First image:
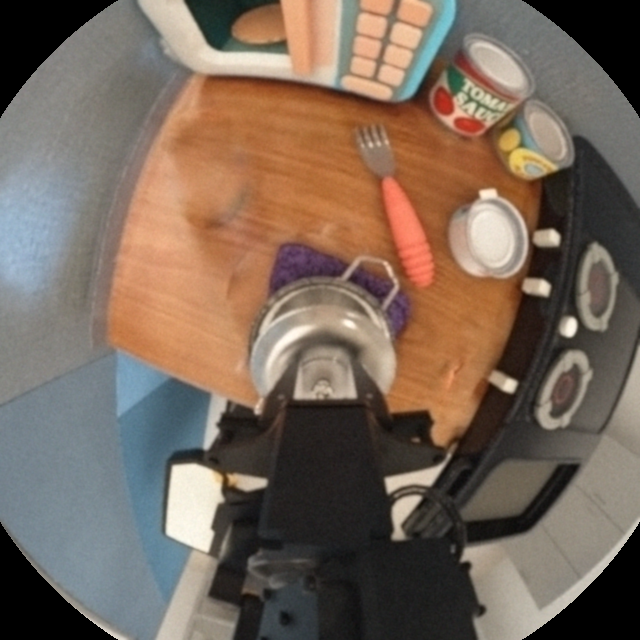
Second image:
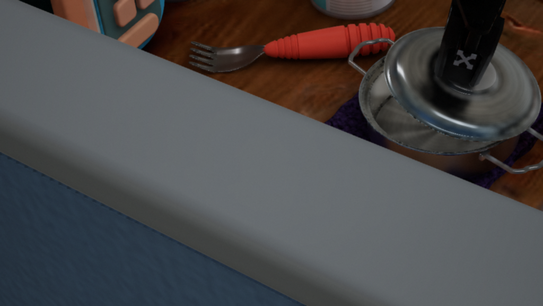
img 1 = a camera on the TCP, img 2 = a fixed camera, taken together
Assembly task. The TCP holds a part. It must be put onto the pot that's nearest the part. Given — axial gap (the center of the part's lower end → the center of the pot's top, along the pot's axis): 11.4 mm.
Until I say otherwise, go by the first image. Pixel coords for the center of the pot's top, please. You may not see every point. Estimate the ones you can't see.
(321, 354)
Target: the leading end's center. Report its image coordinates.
(322, 373)
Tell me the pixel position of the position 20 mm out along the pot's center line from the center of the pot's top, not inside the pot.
(321, 364)
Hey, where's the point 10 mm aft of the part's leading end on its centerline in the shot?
(322, 382)
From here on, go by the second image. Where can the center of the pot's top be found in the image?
(445, 96)
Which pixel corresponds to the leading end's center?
(462, 82)
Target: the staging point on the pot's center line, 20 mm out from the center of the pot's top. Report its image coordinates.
(446, 70)
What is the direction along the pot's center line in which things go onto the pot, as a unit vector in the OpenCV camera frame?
[0.08, 0.72, 0.69]
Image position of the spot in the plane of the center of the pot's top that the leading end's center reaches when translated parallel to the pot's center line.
(461, 97)
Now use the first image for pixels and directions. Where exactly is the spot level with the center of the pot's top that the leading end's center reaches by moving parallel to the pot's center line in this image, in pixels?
(322, 367)
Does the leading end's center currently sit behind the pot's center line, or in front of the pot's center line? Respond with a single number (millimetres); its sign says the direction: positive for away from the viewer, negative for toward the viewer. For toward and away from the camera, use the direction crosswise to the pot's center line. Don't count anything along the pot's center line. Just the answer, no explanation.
9.5
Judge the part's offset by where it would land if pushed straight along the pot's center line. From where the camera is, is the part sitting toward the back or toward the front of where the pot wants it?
back
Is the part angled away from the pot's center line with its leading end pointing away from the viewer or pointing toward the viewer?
Toward
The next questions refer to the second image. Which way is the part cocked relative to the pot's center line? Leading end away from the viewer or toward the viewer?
Away
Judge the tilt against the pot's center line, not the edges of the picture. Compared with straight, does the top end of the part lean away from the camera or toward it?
toward
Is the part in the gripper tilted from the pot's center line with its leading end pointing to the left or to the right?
Left
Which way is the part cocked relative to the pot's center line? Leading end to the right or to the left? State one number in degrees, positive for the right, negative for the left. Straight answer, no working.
-14.0
